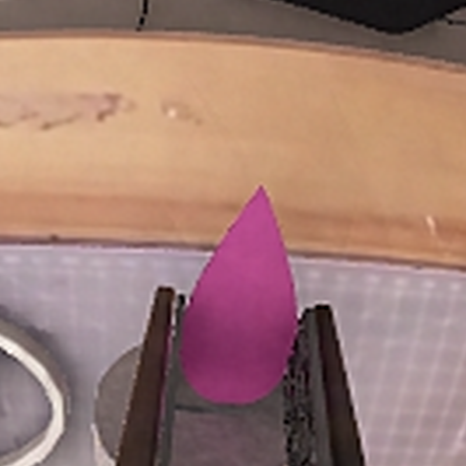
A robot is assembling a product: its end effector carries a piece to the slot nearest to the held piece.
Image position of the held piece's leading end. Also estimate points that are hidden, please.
(228, 402)

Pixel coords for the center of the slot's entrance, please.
(197, 409)

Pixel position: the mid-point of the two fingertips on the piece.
(237, 338)

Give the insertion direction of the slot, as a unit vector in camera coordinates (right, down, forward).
[-0.13, 0.63, 0.77]

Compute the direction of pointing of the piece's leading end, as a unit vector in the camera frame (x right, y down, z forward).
[-0.11, 0.65, 0.75]

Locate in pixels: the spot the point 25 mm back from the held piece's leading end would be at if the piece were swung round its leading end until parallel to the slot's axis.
(240, 336)

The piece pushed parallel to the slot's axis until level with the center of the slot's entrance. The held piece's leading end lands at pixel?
(227, 408)

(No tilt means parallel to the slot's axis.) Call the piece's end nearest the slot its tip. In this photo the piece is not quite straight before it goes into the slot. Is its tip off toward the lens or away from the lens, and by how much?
Toward the lens, 1.7°

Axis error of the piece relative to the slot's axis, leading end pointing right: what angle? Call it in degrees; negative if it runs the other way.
1.2

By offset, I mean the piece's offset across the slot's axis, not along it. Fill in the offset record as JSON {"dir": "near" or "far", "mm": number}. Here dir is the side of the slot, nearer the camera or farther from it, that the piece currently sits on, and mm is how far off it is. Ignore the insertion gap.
{"dir": "far", "mm": 2}

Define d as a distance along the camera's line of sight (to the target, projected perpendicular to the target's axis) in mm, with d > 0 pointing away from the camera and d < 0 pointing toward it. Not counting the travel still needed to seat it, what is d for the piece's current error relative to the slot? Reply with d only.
2
